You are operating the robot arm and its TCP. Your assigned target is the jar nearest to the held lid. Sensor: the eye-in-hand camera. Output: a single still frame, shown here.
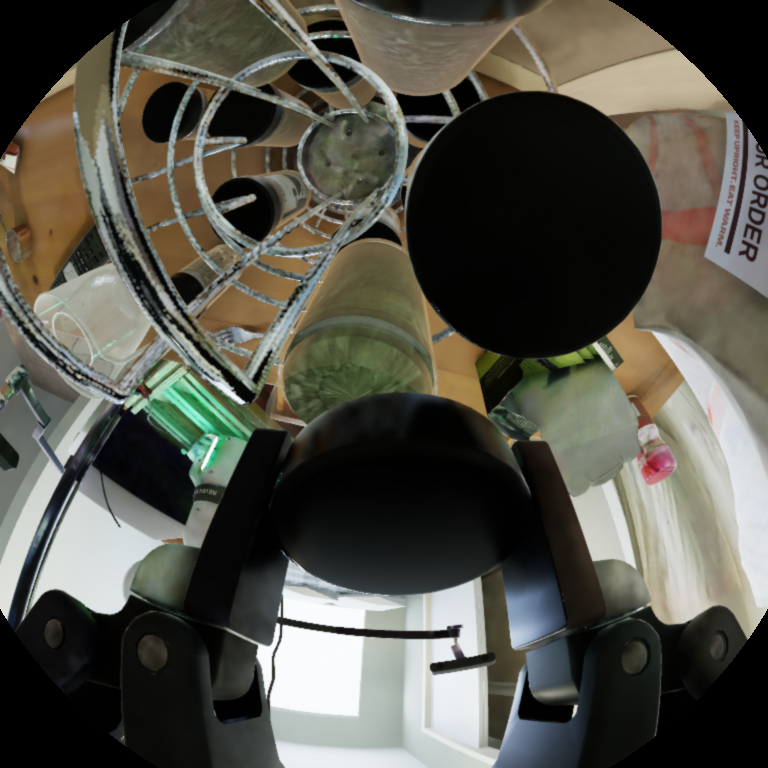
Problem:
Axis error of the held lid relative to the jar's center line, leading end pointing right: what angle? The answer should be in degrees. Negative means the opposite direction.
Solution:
0
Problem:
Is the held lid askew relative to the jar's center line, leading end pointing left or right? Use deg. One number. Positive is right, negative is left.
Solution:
0
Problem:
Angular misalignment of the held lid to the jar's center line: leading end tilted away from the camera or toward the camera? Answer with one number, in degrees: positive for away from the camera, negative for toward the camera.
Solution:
14
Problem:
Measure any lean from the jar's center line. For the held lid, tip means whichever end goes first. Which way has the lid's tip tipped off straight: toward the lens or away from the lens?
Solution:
Away from the lens, by 14°.
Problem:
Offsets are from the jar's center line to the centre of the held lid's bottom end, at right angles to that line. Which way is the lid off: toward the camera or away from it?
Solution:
Toward the camera, 1.4 mm.
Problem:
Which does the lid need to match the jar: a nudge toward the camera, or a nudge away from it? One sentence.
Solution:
It needs a nudge away from the camera.
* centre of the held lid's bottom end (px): x=399, y=493
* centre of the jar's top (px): x=354, y=398
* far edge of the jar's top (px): x=354, y=442
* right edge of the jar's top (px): x=427, y=403
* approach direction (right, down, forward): [0.04, -0.66, 0.75]
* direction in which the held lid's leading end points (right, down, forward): [0.02, -0.46, 0.89]
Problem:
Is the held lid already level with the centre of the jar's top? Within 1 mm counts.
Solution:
no
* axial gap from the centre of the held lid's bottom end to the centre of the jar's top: 26.9 mm
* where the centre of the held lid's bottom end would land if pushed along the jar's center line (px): x=400, y=397
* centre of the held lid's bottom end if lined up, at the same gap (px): x=341, y=492
